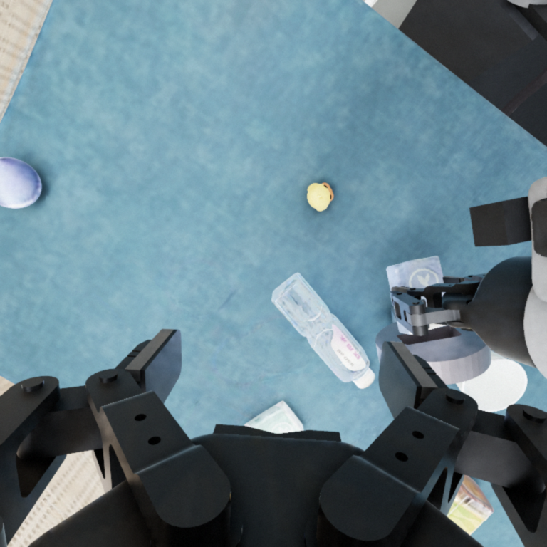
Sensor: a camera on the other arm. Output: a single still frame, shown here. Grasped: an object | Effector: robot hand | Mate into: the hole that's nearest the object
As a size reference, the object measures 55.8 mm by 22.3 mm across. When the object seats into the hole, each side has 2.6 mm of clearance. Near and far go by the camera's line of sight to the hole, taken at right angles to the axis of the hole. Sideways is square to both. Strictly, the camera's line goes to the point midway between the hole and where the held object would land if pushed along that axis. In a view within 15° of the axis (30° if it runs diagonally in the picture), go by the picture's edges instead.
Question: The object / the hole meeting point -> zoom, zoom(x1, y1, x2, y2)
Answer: zoom(380, 210, 530, 360)
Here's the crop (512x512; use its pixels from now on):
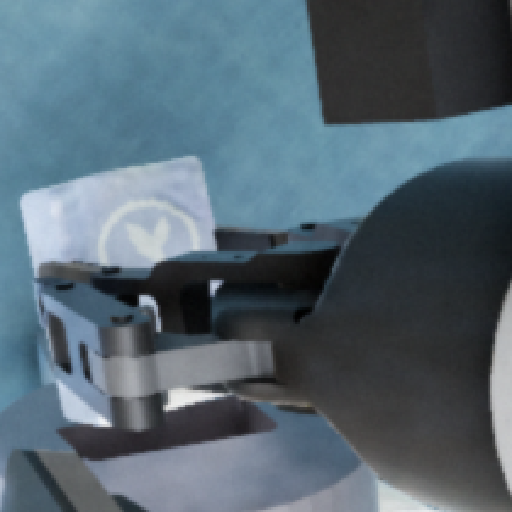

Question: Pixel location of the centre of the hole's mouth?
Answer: [164, 428]

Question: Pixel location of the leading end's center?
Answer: [162, 408]

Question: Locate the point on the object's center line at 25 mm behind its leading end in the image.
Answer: [143, 330]

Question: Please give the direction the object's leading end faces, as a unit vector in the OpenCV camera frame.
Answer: [0.21, 0.98, -0.07]

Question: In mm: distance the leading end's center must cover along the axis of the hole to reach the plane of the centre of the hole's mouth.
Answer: 7.3 mm

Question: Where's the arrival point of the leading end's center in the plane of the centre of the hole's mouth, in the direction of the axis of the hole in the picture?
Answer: [165, 429]

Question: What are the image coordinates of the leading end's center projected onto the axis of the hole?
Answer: [161, 407]

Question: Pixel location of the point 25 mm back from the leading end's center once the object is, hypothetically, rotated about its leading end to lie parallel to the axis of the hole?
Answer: [152, 334]

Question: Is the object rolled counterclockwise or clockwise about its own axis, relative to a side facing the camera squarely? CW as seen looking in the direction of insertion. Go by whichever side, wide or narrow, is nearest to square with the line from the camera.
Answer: counterclockwise

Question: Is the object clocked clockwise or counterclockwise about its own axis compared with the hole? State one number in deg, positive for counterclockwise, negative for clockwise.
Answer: 13.7

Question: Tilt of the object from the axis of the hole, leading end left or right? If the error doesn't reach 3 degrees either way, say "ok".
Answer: right

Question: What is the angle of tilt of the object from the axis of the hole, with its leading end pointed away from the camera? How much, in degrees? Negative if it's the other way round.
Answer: -14.8

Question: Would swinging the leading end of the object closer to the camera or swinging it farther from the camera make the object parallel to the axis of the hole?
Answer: farther
